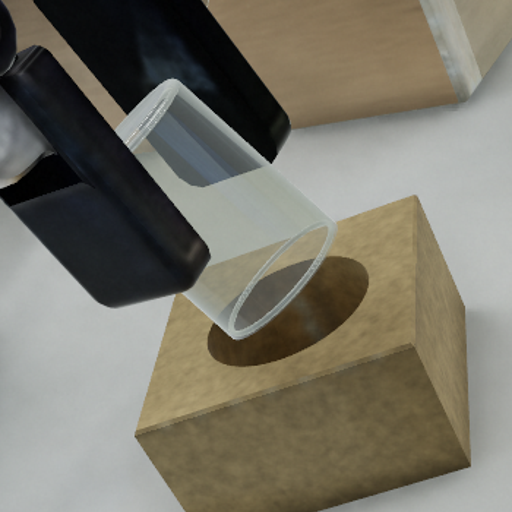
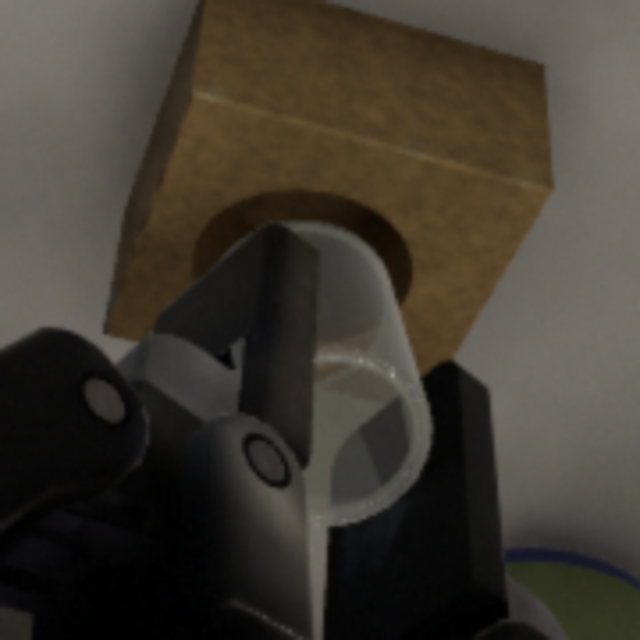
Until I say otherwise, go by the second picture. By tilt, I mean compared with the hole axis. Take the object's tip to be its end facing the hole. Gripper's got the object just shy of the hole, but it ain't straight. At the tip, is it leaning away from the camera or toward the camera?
Away
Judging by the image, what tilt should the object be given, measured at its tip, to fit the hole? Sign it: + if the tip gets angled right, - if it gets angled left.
8°
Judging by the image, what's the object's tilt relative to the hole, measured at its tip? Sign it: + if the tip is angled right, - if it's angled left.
-8°
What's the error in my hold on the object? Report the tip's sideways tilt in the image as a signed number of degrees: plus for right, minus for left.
-8°
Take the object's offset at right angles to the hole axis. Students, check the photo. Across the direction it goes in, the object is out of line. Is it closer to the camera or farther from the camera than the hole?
Farther
